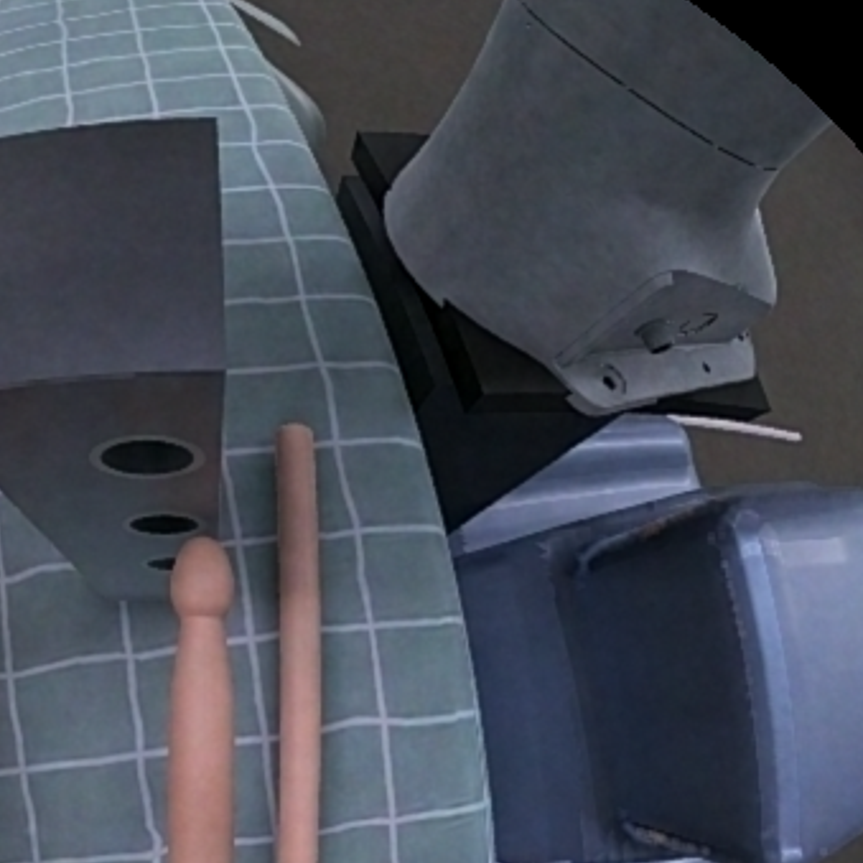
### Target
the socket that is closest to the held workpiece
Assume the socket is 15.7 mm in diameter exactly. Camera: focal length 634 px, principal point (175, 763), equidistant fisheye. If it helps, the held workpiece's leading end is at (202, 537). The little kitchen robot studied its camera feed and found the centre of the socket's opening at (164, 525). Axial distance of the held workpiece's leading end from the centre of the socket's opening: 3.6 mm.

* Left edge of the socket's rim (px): (129, 525)
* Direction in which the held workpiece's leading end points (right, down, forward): [0.00, -0.99, -0.12]
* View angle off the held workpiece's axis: 77°
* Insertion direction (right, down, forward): [0.01, -1.00, -0.09]
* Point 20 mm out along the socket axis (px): (163, 609)
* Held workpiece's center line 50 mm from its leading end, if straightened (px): (201, 759)
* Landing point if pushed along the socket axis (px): (202, 522)
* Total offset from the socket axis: 8.9 mm
